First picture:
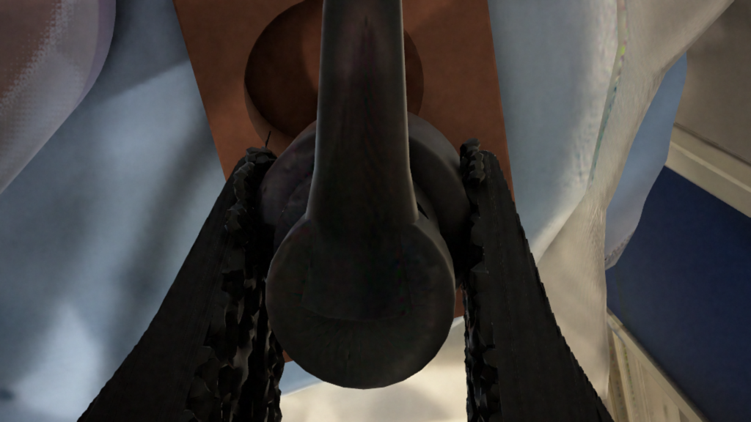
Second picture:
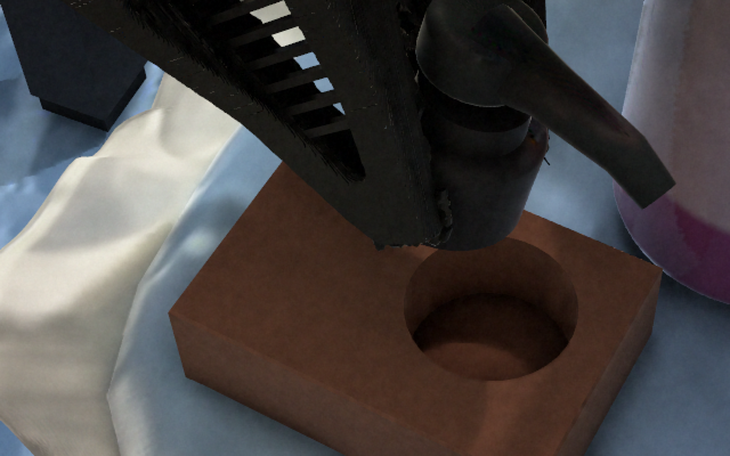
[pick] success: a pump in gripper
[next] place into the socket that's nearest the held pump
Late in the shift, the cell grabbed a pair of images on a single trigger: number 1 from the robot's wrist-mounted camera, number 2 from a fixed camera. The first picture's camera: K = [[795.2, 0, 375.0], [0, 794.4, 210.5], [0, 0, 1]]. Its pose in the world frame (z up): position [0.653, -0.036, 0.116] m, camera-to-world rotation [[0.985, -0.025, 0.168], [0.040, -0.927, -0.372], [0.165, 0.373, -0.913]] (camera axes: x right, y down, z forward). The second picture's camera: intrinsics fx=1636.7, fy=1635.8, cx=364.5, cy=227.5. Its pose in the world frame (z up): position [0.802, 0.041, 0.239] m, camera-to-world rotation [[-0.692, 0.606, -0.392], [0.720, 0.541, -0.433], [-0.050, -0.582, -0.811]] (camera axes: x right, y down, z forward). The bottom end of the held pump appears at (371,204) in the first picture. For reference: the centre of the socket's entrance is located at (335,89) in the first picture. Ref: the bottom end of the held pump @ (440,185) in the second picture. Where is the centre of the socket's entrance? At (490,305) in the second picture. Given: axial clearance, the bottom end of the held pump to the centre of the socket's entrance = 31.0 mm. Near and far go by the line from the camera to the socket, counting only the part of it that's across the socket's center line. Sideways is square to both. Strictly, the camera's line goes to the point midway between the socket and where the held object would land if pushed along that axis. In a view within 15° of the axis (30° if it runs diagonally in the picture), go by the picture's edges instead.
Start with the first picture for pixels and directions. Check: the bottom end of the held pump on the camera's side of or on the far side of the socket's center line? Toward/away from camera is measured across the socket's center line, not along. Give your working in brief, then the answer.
The first picture: leading end at (371,204), socket at (335,89)
The second picture: leading end at (440,185), socket at (490,305)
Let g be the gap along the axis, d the offset away from the first picture's camera, and s the offset to the right in the first picture
s ≈ -2.7 mm
In the first picture it looks 18.1 mm out along the axis: 0.26 g + 0.97 d + 0.03 s = 18.1
In the second picture it looks 21.3 mm out along the axis: 0.54 g + 0.21 d - 0.81 s = 21.3
Solving: g = 31.4 mm, d = 10.3 mm
Final answer: far side

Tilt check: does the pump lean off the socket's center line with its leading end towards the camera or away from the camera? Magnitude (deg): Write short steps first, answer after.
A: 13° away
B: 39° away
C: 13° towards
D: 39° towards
Leading end at (371,204)
30 mm back along its center line: (351,266)
If it were straight, that would be at (412,297)
The difference has a component of 48.6 px towards the camera
At about 7.45 px/mm, that's 48.6 / 7.45 = 6.5 mm
Its back end leans asin(6.5 / 30) = 13° that way, so its leading end points away from the camera
Final answer: A

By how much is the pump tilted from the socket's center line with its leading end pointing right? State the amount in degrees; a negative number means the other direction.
9
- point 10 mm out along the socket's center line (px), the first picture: (342,102)
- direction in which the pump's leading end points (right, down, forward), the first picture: [0.07, -0.25, 0.97]
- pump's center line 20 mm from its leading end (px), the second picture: (468,108)
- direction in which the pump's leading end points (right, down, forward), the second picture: [-0.21, 0.64, 0.74]
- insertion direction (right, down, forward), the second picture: [0.05, 0.58, 0.81]
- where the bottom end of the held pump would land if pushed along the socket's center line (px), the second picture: (442,282)
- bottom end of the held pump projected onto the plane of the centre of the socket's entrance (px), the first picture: (345,144)
